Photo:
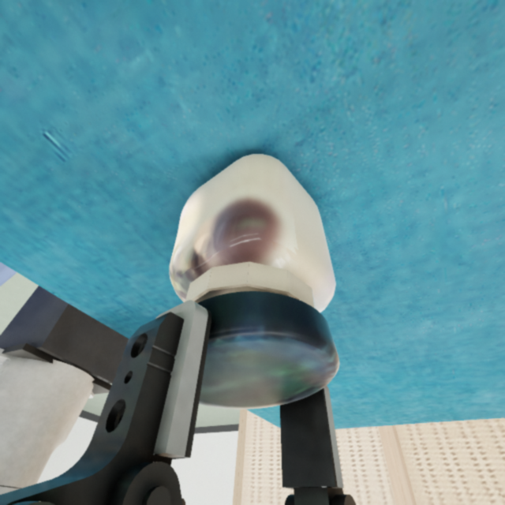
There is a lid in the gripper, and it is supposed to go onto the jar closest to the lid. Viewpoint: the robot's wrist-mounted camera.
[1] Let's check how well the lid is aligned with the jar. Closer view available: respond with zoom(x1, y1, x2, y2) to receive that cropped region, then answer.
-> zoom(120, 170, 360, 410)
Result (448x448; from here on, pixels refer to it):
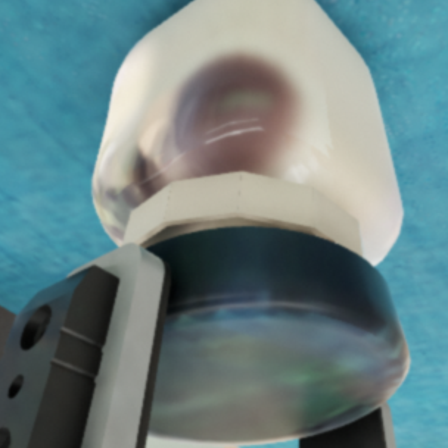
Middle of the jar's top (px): x=242, y=292
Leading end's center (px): x=237, y=324
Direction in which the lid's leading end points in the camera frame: [-0.03, -0.68, 0.74]
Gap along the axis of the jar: 0.0110 m
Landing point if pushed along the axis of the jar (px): x=240, y=280
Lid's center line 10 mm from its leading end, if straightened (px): x=233, y=370

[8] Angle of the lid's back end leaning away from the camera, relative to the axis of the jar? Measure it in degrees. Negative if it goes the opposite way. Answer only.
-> -2.7

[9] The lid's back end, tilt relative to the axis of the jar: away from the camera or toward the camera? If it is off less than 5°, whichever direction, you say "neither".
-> neither

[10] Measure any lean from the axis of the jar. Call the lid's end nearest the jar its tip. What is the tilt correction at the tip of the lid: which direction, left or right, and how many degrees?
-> Right, 5.2°

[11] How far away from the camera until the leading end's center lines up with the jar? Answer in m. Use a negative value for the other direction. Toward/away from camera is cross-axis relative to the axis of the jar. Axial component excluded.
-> 0.0052
